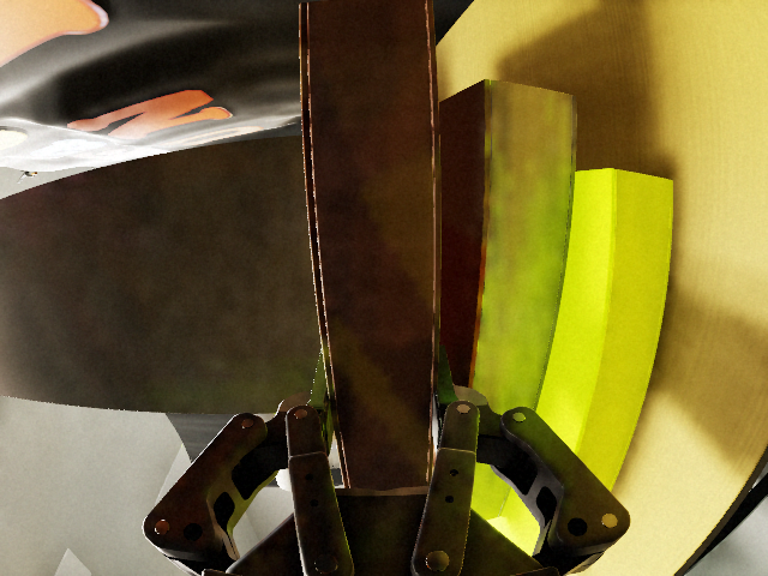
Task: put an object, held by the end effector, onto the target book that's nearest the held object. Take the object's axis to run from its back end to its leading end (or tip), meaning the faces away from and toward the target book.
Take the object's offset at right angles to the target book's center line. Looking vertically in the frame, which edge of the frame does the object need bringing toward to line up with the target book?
The bottom edge
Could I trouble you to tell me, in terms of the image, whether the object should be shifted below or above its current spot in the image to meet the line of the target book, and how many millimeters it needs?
Below, 2.1 mm
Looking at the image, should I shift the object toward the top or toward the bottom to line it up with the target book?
Shift it toward the bottom of the image.
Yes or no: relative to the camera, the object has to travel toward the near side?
No
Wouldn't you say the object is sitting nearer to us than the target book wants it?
Yes
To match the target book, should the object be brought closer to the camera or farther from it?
Farther
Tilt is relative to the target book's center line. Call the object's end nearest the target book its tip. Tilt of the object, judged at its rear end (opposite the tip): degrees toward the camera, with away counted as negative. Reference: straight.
-4°
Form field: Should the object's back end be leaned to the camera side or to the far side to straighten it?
The back end should be leaned 4° to the camera side.
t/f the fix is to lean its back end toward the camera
true
